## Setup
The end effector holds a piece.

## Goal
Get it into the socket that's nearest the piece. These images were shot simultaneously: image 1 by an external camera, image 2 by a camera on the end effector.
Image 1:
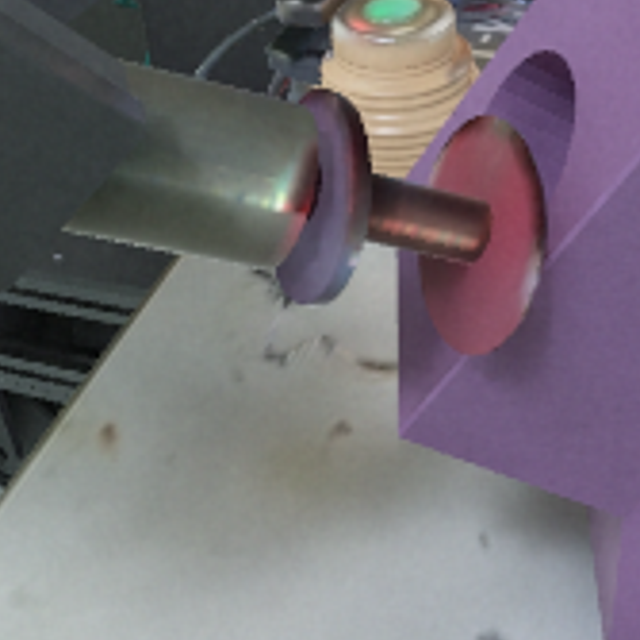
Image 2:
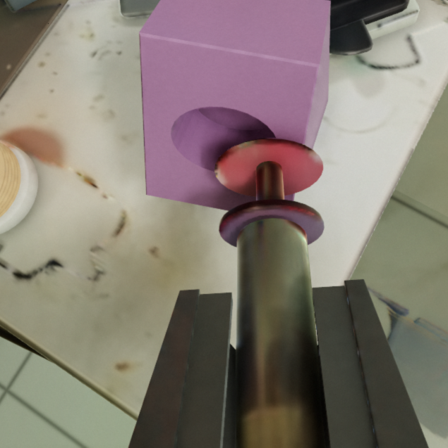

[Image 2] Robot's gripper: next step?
Tilt the piece's rear end 11.8 degrees left, pivoting on its leading end. Shift the piece 16 mm left and 1 mm toward the camera. Then slide it straight in.
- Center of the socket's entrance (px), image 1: (514,152)
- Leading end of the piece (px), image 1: (490,235)
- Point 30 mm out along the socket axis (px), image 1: (314,60)
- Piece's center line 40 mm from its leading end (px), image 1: (189,166)
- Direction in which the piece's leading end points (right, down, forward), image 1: [0.89, 0.16, 0.42]
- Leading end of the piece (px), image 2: (268,164)
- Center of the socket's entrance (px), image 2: (224,142)
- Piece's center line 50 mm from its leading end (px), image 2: (275,310)
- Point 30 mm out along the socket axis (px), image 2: (200,212)
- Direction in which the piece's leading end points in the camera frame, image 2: [-0.03, -0.67, 0.74]
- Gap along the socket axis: 3 mm
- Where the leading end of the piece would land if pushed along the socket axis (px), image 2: (270,158)
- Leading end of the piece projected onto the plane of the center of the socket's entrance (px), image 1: (509,243)
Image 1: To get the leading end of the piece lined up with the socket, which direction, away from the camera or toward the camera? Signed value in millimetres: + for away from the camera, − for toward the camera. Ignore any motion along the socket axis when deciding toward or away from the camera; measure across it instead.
11
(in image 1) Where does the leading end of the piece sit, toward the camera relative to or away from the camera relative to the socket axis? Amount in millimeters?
Toward, 11 mm
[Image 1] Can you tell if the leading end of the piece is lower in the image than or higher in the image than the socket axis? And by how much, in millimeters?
Lower, 11 mm
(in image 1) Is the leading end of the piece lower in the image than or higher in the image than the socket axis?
Lower
